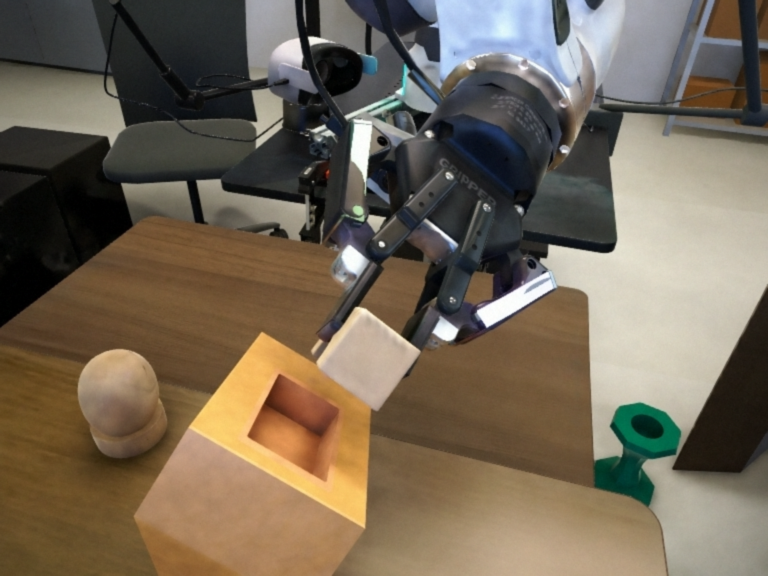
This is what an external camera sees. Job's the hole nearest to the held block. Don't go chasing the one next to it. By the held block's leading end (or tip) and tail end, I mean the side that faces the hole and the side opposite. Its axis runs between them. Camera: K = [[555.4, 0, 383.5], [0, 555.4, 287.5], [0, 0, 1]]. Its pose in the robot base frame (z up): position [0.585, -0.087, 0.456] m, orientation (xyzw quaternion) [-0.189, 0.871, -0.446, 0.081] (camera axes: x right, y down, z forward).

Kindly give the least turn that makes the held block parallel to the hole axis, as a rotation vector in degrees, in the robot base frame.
[-15, 2, -5]
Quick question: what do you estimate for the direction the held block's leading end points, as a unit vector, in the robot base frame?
[0.31, 0.75, -0.59]
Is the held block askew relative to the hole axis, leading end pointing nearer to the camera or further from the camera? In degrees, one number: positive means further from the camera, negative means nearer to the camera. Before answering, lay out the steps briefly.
If it were straight, the held block would be seen about 70° from end-on
It's seen about 86° from end-on
Its tail end leans 86 - 70 = 16° further from the camera, so its leading end points nearer to the camera
=> -16
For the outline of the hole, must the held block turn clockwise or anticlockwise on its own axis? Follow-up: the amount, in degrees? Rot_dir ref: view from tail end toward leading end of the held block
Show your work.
Across its leading end, its midline runs from [313, 358] to [366, 397]
Matched to the hole, that would run from [313, 358] to [366, 398]
So it's rolled about 1° anticlockwise
=> Clockwise, 1°
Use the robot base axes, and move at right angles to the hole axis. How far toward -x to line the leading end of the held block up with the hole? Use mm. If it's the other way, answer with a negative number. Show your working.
Move to the right ≈ -4.3 mm, along [-0.91, -0.03, -0.41]
Move further from the camera ≈ -10.8 mm, along [0.24, -0.85, -0.47]
x: -4.3 × -0.91 + -10.8 × 0.24 = 1.3 mm
=> -1.3
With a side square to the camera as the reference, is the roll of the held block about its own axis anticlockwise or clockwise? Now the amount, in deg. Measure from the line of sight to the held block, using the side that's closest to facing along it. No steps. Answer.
Anticlockwise, 10°
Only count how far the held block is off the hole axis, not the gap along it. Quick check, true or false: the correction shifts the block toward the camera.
True
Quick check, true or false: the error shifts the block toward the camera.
False
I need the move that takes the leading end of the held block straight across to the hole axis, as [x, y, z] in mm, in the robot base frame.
[1.3, 9.3, 6.9]
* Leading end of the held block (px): [339, 378]
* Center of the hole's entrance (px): [299, 420]
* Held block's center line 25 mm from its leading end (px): [374, 332]
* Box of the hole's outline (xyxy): [246, 373, 339, 482]
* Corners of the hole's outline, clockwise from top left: [279, 373], [339, 409], [326, 482], [246, 436]
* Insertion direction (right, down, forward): [-0.54, 0.82, 0.16]
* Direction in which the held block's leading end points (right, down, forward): [-0.60, 0.79, -0.11]
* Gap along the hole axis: 21.7 mm
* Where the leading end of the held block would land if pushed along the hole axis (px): [314, 417]
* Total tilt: 16°
